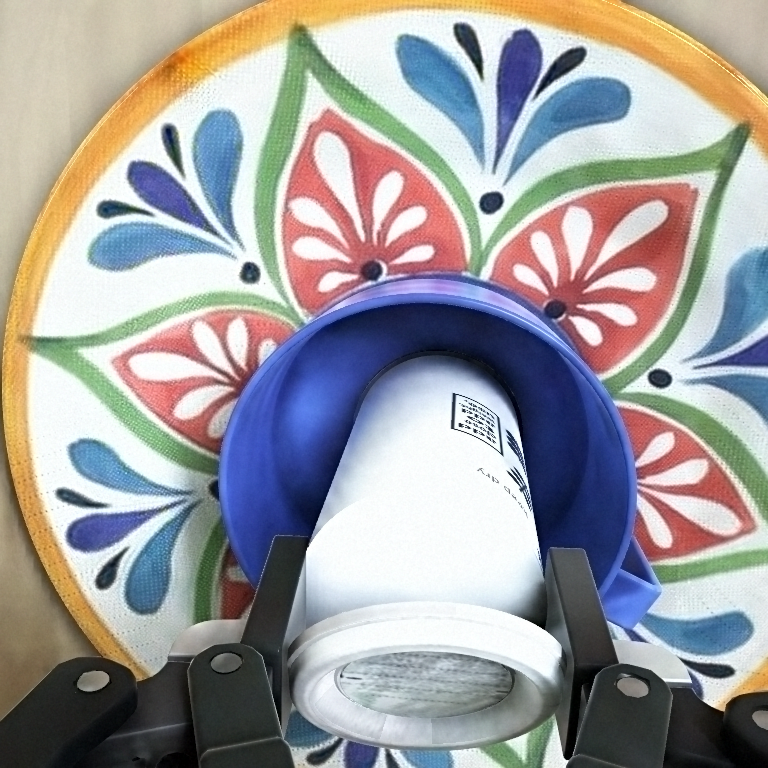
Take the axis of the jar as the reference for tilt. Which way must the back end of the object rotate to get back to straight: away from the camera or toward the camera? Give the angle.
Toward the camera, 32.1°
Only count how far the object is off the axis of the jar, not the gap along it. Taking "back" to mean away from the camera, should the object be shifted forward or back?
forward
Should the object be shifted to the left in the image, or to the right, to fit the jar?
It should be shifted to the left.
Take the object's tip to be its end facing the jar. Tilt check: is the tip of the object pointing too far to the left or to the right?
left
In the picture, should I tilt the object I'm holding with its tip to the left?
No
